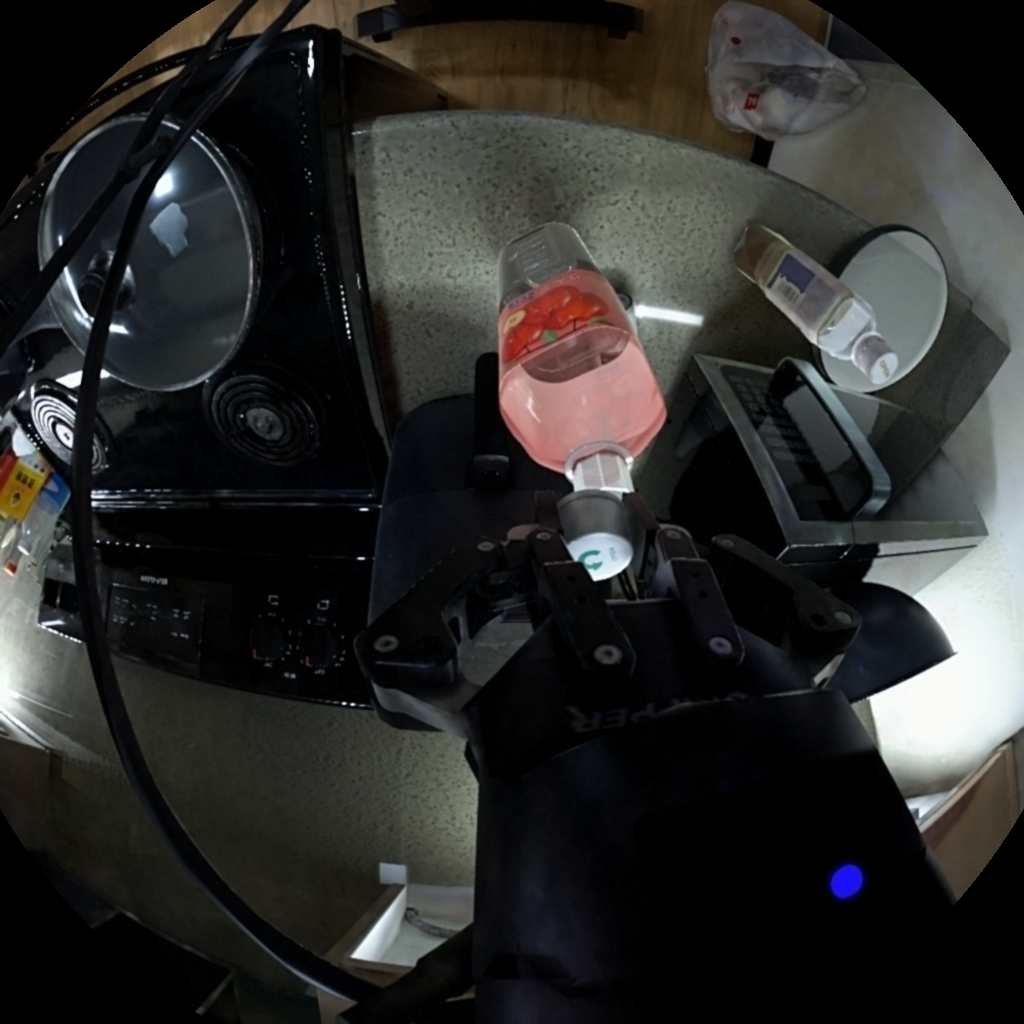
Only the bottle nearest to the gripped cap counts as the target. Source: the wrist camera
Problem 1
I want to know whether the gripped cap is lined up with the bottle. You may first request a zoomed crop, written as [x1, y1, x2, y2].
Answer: [450, 420, 650, 620]
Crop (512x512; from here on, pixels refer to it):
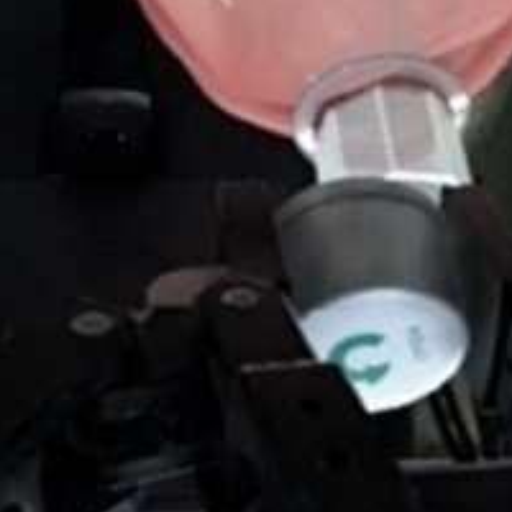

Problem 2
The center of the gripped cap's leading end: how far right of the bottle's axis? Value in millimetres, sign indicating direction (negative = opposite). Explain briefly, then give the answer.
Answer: Leading end at (353,245), bottle at (401,219)
Gap along the axis ≈ 5.9 mm
Pushed straight on, it lands at (349,216)
Its miss has a component of 50.8 px left
Scale that way ≈ 5.9 px/mm
Offset = 50.8 / 5.9 = 8.6 mm
Final answer: -8.6

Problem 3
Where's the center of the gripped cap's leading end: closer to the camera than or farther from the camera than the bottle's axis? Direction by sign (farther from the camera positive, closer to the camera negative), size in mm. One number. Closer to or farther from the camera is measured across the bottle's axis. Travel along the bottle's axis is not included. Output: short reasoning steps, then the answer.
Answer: Leading end at (353,245), bottle at (401,219)
Gap along the axis ≈ 5.9 mm
Pushed straight on, it lands at (349,216)
Its miss has a component of 12.4 px closer to the camera
Scale that way ≈ 3.43 px/mm
Offset = 12.4 / 3.43 = 3.6 mm
Final answer: -3.6

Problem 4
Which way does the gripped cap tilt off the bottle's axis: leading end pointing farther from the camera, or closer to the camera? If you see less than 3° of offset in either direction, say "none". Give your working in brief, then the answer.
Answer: If it were straight, the gripped cap would be seen about 56° from end-on
It's seen about 47° from end-on
Its tail end leans 56 - 47 = 9° closer to the camera, so its leading end points farther from the camera
Final answer: farther
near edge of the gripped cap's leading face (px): (339,175)
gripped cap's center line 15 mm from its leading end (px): (366,314)
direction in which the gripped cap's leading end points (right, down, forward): [0.00, -0.71, 0.71]
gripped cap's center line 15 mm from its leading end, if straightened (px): (366,323)
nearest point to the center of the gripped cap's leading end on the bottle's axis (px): (406,248)
